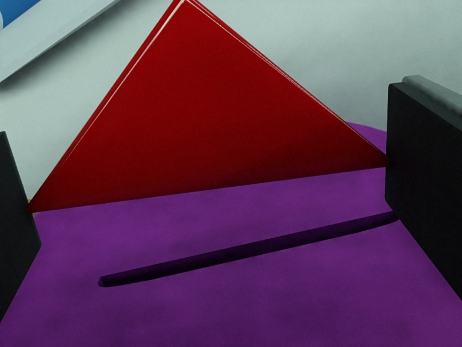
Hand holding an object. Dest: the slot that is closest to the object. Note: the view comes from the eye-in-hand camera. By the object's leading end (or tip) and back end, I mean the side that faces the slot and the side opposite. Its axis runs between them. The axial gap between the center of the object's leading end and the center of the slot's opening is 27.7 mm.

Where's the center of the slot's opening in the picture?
(254, 248)
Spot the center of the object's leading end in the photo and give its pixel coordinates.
(211, 188)
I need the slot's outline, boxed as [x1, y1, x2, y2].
[97, 213, 398, 285]
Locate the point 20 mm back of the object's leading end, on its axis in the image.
(198, 103)
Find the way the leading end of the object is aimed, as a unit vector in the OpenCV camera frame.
[0.10, 0.88, 0.47]
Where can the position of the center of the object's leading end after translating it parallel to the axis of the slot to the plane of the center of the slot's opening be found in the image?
(224, 272)
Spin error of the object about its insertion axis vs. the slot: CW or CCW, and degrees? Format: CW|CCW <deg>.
CW 7
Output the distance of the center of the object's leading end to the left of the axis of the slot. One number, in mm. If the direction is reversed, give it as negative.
9
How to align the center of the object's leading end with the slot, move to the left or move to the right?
Right
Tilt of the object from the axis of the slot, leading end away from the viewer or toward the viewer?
Toward
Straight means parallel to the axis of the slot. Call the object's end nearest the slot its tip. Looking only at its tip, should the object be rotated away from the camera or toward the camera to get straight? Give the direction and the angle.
Away from the camera, 9°
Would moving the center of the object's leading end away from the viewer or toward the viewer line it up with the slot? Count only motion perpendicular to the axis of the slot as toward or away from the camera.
Away
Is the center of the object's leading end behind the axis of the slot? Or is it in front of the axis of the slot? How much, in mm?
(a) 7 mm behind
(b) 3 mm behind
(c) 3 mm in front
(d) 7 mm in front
d
